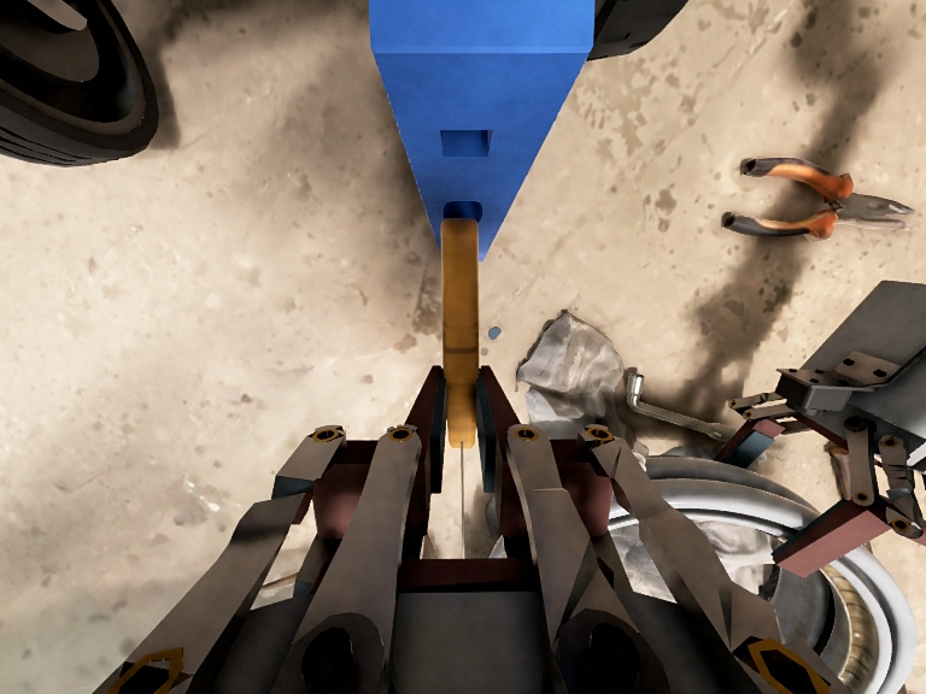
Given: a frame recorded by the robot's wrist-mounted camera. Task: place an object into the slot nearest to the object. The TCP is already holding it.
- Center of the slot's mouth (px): (462, 215)
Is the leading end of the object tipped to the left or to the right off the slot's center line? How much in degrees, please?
0°
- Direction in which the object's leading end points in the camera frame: [-0.01, -1.00, -0.03]
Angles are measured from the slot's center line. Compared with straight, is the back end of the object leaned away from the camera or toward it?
Toward the camera
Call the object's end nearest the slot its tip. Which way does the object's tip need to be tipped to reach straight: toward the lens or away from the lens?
Toward the lens, by 6°.
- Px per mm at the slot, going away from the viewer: 0.7
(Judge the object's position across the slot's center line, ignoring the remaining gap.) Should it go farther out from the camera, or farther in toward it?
Farther out from the camera, 3.5 mm.
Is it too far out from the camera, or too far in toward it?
Too far in toward the camera, 3.5 mm.
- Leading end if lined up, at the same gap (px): (462, 225)
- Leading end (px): (459, 222)
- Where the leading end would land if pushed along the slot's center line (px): (459, 213)
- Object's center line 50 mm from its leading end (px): (460, 332)
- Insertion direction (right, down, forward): [-0.01, -0.99, -0.13]
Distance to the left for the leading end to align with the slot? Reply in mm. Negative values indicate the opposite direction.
-1.6
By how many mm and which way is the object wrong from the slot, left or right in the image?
1.6 mm left
